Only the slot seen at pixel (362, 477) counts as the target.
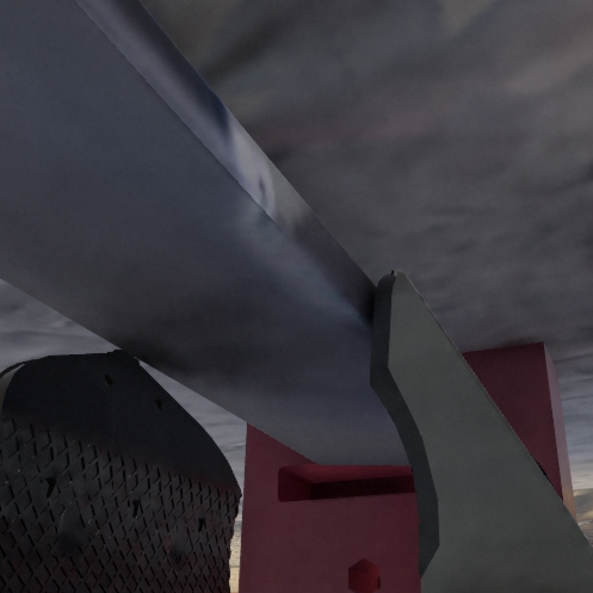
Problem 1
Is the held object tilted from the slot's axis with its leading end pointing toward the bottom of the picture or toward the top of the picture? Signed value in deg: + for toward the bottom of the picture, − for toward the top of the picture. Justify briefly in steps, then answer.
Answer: Leading end at (405, 451)
50 mm back along its center line: (322, 381)
If it were straight, that would be at (319, 384)
The difference has a component of 2.3 px toward the top of the picture
At about 5.55 px/mm, that's 2.3 / 5.55 = 0.4 mm
Its rear end leans asin(0.4 / 50) = 0° that way
Answer: 0

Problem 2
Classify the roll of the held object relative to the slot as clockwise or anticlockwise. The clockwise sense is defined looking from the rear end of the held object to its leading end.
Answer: Clockwise

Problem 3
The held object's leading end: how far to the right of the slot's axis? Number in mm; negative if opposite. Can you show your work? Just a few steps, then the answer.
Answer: Leading end at (405, 451), slot at (362, 477)
Gap along the axis ≈ 3.0 mm
Pushed straight in, it lands at (409, 454)
Its miss has a component of 47.9 px to the right
Scale that way ≈ 4.17 px/mm
Offset = 47.9 / 4.17 = 11.5 mm
Answer: 11.5

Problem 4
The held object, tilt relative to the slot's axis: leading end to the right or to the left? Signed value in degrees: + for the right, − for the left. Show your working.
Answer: Leading end at (405, 451)
50 mm back along its center line: (322, 381)
If it were straight, that would be at (319, 384)
The difference has a component of 2.4 px to the right
At about 5.4 px/mm, that's 2.4 / 5.4 = 0.4 mm
Its rear end leans asin(0.4 / 50) = 0° that way
Answer: 0

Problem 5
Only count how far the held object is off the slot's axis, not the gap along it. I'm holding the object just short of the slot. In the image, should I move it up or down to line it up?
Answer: down

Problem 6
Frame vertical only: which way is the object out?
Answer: Toward the top
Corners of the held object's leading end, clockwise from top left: (322, 436), (498, 435), (498, 467), (319, 466)
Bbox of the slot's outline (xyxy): [277, 451, 455, 502]
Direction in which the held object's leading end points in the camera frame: [0.37, 0.43, 0.83]
